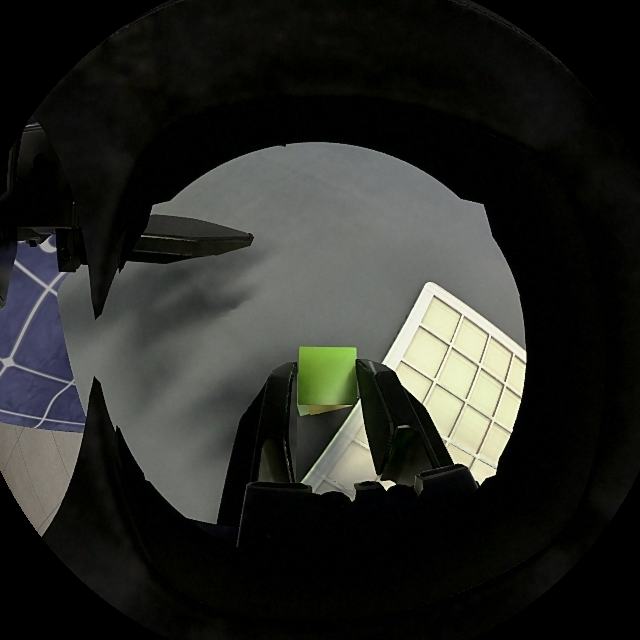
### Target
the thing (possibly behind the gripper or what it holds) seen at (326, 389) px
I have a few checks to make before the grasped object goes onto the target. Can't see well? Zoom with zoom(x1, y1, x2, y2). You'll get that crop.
zoom(260, 320, 380, 440)
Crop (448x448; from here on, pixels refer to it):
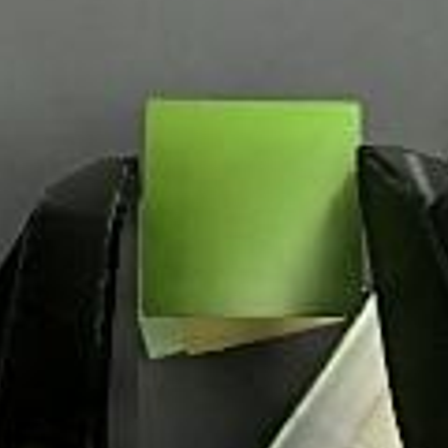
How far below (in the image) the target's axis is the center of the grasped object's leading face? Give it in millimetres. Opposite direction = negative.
-2.4
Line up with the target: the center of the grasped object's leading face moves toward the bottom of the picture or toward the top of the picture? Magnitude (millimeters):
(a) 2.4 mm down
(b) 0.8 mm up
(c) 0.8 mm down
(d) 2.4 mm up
a
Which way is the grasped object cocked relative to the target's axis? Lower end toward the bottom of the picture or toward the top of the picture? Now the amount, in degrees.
Can't tell exactly from this view: probably between 27 deg up and 18 deg down. I'd look again from closer, or from another side.
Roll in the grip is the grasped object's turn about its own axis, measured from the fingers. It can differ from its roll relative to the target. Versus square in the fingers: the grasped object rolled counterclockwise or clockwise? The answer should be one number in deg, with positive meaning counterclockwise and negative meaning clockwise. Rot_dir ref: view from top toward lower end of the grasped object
-1
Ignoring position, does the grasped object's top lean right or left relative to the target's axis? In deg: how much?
Hard to tell from this view: somewhere between 18 deg left and 26 deg right. A closer look or another angle would help.
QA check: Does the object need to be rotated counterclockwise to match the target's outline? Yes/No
Yes
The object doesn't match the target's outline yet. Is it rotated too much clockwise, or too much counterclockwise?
It's rotated too much clockwise.
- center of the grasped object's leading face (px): (252, 210)
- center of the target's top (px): (249, 259)
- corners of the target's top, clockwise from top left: (151, 196), (310, 163), (349, 319), (185, 356)
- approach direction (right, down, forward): [-0.03, 0.38, 0.93]
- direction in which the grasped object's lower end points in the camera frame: [-0.04, 0.34, 0.94]
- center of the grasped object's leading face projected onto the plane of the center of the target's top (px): (239, 244)
